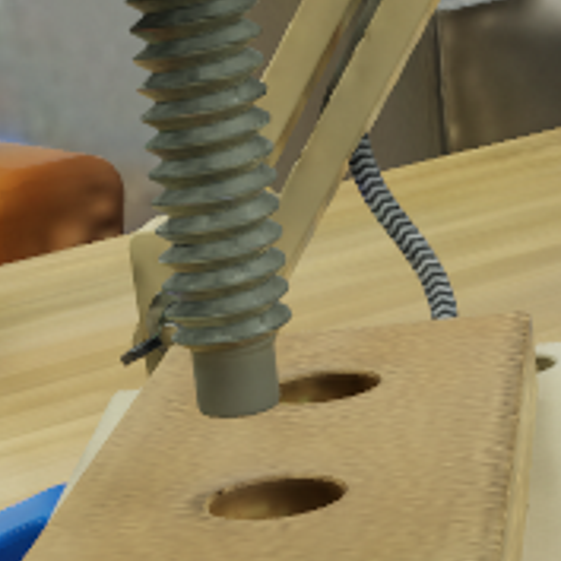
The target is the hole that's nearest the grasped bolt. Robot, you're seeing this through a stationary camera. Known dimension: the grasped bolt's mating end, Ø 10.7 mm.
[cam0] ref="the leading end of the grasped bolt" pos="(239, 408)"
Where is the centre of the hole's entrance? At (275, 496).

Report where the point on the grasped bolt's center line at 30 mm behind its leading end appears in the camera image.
(199, 64)
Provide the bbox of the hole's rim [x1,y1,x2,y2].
[208, 474, 343, 518]
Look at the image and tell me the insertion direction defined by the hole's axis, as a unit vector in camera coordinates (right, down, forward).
[0.14, 0.93, 0.35]
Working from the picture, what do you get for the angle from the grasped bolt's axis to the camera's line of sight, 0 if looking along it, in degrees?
75°
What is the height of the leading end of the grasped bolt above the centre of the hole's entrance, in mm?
7.8 mm
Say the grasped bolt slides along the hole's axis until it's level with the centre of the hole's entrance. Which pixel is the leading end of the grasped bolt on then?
(250, 492)
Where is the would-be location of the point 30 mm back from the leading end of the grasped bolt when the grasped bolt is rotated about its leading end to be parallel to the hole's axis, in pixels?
(194, 65)
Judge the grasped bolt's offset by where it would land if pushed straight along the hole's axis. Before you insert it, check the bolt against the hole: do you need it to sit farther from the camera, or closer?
Closer
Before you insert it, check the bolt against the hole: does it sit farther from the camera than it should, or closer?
Farther
